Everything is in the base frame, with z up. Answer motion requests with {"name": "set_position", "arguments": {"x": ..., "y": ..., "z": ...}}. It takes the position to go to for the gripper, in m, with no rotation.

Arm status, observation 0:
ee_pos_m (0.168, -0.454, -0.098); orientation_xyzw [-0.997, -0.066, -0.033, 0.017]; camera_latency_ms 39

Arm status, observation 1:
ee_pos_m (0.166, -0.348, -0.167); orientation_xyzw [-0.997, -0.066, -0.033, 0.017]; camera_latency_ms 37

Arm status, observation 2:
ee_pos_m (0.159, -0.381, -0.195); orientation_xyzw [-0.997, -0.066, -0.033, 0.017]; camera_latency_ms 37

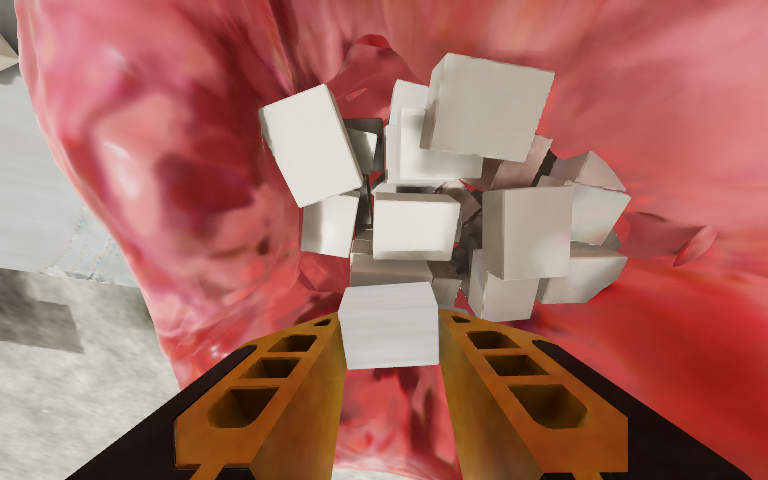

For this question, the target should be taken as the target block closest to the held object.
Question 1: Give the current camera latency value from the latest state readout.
37 ms
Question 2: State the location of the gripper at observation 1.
(0.166, -0.348, -0.167)
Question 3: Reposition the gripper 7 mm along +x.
{"name": "set_position", "arguments": {"x": 0.166, "y": -0.381, "z": -0.195}}
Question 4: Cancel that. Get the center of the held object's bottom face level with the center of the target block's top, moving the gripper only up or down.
{"name": "set_position", "arguments": {"x": 0.159, "y": -0.381, "z": -0.197}}
